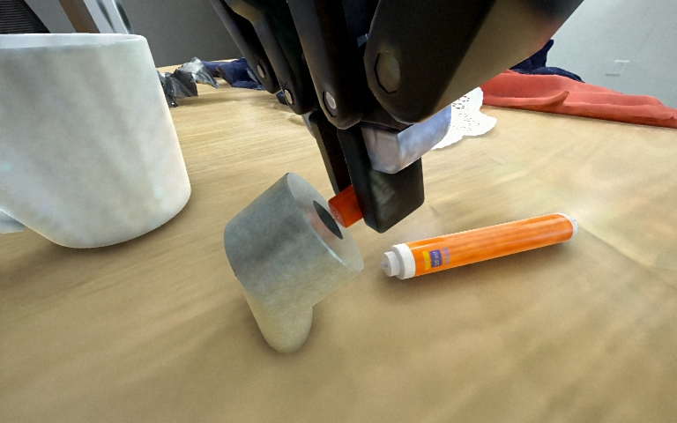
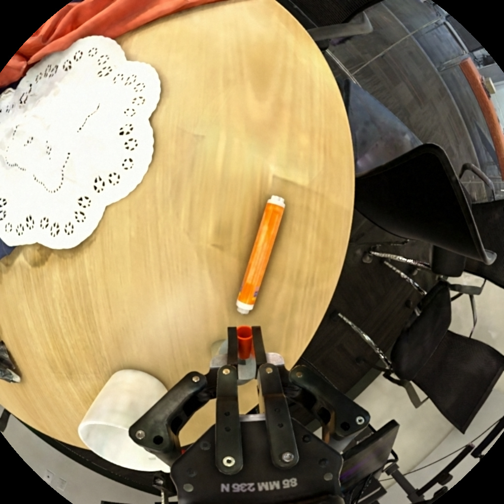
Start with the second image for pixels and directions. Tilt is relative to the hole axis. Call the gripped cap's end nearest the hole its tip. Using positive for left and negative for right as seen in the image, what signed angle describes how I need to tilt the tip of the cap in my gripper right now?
16°
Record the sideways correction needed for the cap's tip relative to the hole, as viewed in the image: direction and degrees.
Left, 16°
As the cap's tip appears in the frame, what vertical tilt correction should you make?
Tip tilted up
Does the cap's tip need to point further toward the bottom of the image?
No
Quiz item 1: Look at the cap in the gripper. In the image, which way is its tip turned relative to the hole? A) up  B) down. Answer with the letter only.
B
